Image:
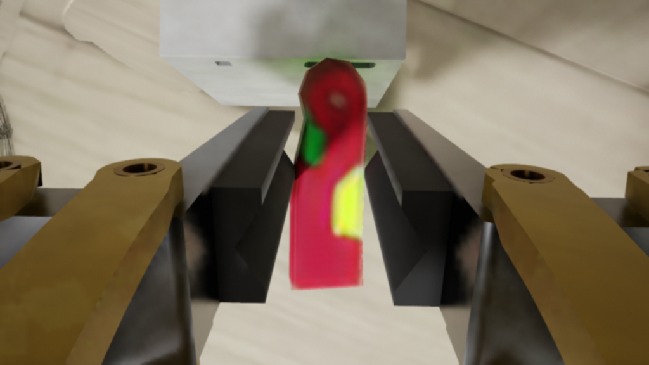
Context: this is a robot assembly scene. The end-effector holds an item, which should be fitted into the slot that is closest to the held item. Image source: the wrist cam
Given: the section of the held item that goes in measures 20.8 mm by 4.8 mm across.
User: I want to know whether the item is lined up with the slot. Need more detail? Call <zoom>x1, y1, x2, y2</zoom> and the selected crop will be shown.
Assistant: <zoom>150, 0, 480, 330</zoom>
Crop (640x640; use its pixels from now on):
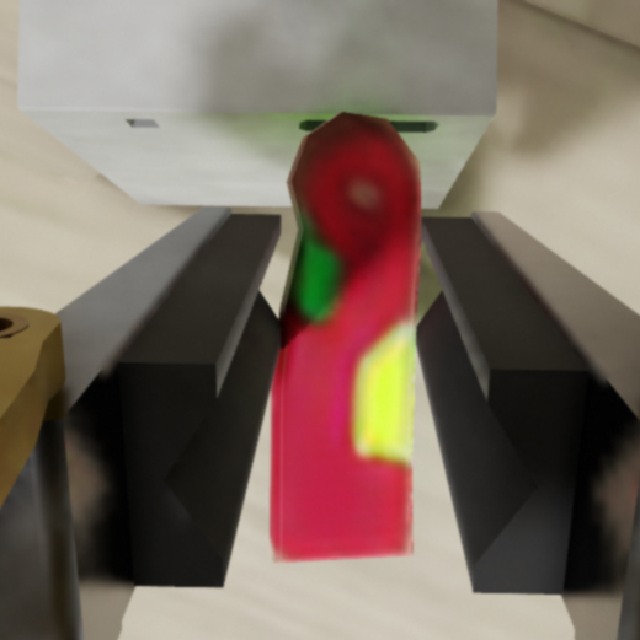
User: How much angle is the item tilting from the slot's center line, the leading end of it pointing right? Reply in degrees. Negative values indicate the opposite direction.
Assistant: 1
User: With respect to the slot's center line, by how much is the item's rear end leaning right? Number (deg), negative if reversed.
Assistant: -1
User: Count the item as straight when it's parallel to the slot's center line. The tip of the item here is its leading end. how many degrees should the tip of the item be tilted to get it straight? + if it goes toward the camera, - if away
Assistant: -13°
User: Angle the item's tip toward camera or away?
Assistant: away
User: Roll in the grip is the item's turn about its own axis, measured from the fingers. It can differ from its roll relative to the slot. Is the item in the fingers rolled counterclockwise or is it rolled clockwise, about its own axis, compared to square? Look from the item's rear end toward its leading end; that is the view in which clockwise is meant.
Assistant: clockwise
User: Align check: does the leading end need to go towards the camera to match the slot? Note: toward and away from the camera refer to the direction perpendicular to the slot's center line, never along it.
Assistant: no
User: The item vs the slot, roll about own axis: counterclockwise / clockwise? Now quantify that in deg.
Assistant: clockwise, 13 degrees
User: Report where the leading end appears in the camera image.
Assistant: (358, 113)
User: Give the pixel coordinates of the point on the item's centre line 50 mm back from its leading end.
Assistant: (348, 434)
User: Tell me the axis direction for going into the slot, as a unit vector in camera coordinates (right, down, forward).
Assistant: [0.01, -1.00, 0.01]
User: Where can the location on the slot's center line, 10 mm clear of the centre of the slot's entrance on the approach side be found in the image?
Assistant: (367, 188)
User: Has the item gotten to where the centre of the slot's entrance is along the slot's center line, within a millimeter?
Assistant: yes
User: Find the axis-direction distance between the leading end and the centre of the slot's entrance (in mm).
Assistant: 0.8 mm
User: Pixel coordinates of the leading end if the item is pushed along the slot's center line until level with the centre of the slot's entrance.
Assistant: (358, 107)
